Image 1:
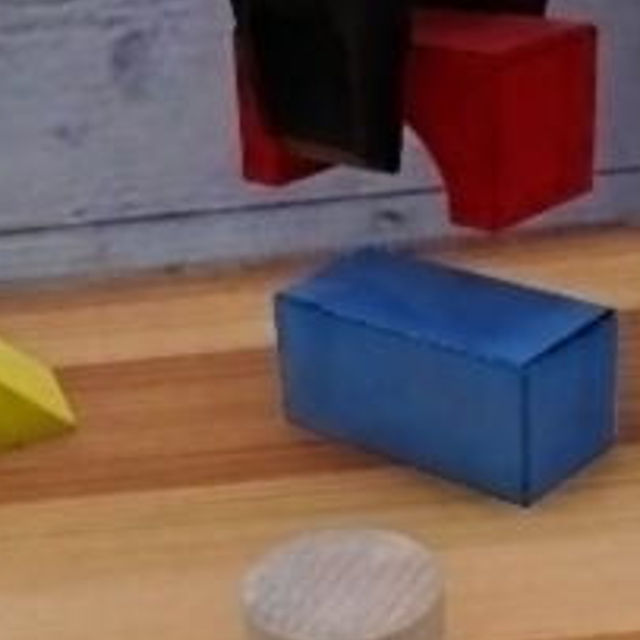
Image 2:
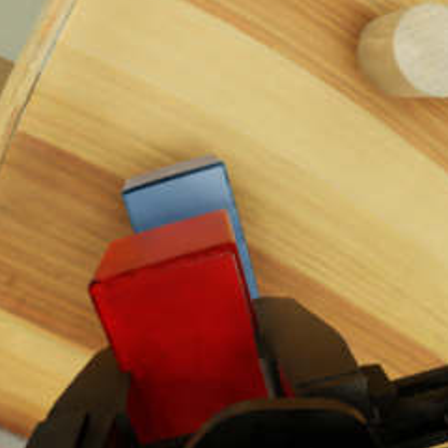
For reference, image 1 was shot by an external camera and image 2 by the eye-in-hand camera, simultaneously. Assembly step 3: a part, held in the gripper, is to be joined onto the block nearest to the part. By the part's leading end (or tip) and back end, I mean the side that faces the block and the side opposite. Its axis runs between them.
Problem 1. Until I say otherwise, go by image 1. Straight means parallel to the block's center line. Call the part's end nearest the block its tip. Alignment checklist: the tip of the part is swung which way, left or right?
left
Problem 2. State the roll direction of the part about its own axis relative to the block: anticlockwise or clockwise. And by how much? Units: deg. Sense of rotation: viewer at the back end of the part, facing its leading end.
0.3° anticlockwise
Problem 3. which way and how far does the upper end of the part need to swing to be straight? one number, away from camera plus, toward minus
-3.5°
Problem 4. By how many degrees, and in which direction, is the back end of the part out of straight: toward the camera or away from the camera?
3.5°, away from the camera
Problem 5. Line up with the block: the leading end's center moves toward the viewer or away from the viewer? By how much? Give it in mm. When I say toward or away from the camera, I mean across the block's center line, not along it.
9 mm toward
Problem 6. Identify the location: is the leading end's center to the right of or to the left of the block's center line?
left
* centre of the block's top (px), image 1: (439, 300)
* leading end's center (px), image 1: (412, 186)
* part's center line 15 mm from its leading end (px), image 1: (410, 104)
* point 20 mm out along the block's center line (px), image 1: (433, 197)
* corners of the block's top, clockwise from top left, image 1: (267, 293), (367, 242), (622, 307), (525, 369)
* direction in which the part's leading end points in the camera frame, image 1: [0.07, 0.88, 0.47]
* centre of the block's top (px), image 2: (202, 278)
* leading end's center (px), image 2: (202, 336)
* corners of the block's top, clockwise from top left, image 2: (118, 191), (224, 159), (275, 356), (183, 382)
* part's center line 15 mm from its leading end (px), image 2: (203, 365)
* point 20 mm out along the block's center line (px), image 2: (208, 303)
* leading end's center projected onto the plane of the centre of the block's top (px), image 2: (197, 308)
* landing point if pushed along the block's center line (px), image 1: (418, 283)
